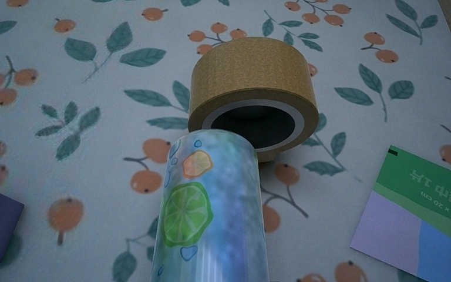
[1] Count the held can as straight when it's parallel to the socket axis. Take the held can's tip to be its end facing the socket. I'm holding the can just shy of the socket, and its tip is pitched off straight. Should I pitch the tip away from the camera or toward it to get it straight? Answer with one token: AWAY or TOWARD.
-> TOWARD

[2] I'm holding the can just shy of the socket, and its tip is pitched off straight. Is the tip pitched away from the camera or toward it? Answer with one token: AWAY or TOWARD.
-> AWAY

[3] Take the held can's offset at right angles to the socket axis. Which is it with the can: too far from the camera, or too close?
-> Too close to the camera, 2.7 mm.

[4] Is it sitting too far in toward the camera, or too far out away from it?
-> Too far in toward the camera

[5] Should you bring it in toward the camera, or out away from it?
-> Out away from it

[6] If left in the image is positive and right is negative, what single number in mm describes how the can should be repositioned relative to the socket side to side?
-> -26.4 mm

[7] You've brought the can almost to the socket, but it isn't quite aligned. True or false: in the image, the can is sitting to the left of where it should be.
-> True
